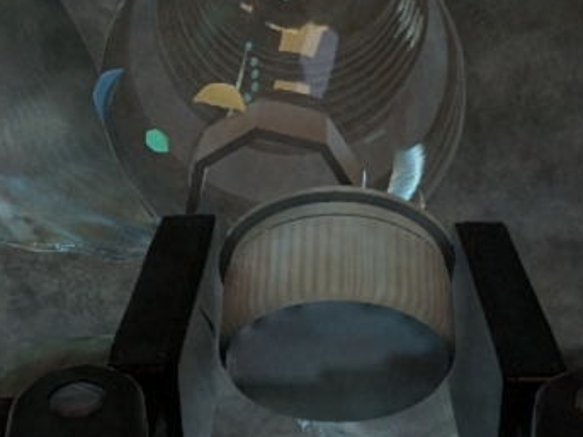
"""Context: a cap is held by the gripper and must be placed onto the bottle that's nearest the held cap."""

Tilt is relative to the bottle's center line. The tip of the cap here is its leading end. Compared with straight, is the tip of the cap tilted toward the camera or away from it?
The tip is tilted 22° toward the camera.
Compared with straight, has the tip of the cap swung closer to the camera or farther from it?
closer
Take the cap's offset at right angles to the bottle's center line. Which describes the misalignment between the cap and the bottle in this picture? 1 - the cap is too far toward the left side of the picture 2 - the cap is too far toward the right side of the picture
2
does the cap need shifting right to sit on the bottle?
no
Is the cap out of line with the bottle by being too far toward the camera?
No
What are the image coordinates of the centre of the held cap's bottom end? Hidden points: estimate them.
(337, 265)
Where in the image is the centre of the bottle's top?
(272, 213)
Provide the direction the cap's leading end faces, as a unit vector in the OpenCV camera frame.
[0.00, -0.79, 0.62]
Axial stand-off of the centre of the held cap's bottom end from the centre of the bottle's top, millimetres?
7.9 mm
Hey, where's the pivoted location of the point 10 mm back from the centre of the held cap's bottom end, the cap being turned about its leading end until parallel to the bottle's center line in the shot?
(338, 305)
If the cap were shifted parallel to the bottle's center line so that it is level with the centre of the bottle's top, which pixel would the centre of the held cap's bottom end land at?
(336, 238)
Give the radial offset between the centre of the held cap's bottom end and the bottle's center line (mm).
9.5
